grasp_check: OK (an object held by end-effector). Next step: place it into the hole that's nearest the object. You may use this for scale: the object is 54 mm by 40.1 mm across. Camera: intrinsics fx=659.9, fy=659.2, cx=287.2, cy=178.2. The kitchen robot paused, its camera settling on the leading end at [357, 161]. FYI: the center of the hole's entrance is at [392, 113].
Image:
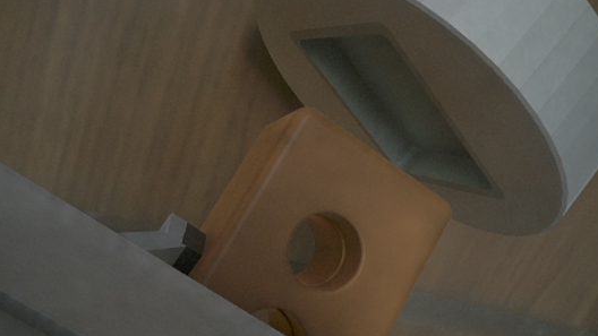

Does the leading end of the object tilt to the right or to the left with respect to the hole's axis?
left

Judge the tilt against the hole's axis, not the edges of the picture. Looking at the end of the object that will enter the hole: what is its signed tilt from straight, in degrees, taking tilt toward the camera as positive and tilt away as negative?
2°

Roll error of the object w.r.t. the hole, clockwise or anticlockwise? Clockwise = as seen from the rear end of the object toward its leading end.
anticlockwise

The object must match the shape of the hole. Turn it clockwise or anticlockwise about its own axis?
clockwise

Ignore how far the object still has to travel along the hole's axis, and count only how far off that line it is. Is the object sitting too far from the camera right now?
Yes

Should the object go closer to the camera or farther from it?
Closer

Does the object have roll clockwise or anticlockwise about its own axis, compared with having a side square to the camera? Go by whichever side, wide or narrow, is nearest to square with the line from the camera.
clockwise

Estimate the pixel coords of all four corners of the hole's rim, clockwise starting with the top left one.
[296, 40], [384, 32], [496, 191], [398, 170]

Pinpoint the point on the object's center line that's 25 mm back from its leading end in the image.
[316, 231]

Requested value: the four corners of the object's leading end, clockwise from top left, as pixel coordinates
[270, 121], [308, 101], [457, 206], [395, 207]

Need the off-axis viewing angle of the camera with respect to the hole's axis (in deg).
67

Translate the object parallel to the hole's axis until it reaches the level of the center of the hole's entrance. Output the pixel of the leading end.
[388, 125]

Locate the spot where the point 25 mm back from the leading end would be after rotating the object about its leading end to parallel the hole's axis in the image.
[304, 222]
